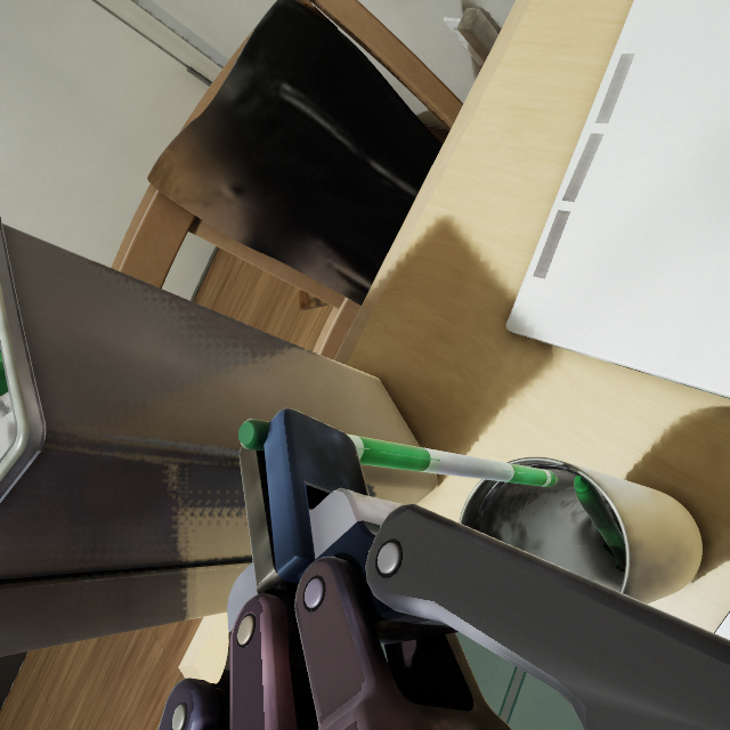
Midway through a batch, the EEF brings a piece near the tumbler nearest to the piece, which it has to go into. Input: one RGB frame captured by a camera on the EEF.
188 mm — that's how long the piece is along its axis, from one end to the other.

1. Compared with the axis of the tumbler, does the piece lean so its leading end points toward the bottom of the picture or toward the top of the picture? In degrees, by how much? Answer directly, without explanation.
Up, 1 degree
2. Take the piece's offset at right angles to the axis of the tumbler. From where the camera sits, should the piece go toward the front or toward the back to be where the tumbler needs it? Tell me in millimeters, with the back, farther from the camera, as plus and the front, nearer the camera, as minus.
+10 mm
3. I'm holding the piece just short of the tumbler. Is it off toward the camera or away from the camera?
It's off toward the camera.
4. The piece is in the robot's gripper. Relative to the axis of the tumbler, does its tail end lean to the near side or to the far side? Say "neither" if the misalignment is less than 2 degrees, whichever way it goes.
neither
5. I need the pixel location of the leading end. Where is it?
(557, 480)
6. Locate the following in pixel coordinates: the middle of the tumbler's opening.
(535, 545)
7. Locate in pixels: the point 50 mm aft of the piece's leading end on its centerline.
(511, 473)
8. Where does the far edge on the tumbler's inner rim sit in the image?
(459, 537)
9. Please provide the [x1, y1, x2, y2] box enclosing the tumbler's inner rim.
[460, 460, 625, 638]
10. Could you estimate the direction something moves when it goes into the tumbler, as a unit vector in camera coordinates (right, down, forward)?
[0.60, 0.21, 0.77]
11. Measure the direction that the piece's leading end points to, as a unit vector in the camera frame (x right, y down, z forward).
[0.59, 0.20, 0.78]
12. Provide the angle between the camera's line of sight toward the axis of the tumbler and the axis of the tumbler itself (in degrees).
22 degrees
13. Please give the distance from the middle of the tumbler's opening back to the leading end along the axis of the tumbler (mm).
0 mm
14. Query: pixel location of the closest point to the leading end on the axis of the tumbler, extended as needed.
(535, 545)
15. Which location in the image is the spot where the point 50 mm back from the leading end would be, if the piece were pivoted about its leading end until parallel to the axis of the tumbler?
(511, 471)
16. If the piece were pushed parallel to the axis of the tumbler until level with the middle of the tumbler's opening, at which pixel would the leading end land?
(557, 480)
